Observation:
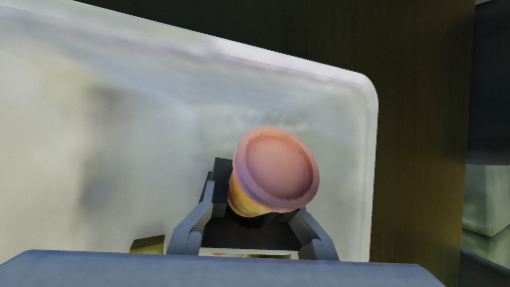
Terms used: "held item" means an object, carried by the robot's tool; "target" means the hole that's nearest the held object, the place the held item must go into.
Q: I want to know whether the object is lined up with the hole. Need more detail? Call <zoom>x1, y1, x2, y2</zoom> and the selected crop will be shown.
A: <zoom>180, 140, 300, 260</zoom>
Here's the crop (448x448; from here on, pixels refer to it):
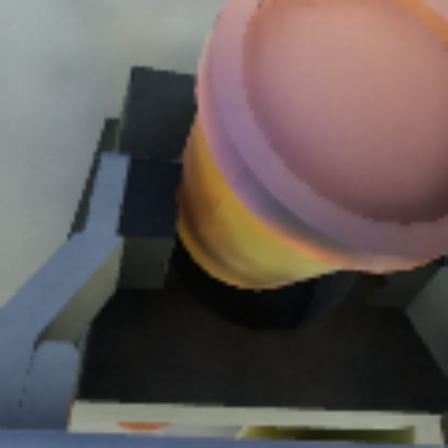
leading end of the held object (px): (253, 201)
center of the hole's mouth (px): (267, 214)
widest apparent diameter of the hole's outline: 219 px
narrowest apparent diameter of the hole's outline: 199 px
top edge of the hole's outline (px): (268, 119)
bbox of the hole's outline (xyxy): [160, 118, 366, 330]
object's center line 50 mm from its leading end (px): (361, 93)
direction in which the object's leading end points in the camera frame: [-0.35, 0.55, 0.76]
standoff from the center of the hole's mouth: 7.2 mm
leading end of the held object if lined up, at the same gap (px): (277, 202)
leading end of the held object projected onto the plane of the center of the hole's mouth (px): (244, 213)
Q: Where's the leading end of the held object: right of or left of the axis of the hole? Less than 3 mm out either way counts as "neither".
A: left
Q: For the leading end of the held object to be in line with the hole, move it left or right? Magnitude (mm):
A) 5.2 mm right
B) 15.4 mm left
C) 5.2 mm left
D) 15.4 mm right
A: A
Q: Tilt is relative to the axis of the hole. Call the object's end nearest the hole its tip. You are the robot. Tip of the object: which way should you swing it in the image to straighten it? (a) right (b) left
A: a
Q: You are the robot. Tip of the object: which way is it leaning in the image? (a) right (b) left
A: b
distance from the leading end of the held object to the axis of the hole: 5.2 mm
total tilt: 4°
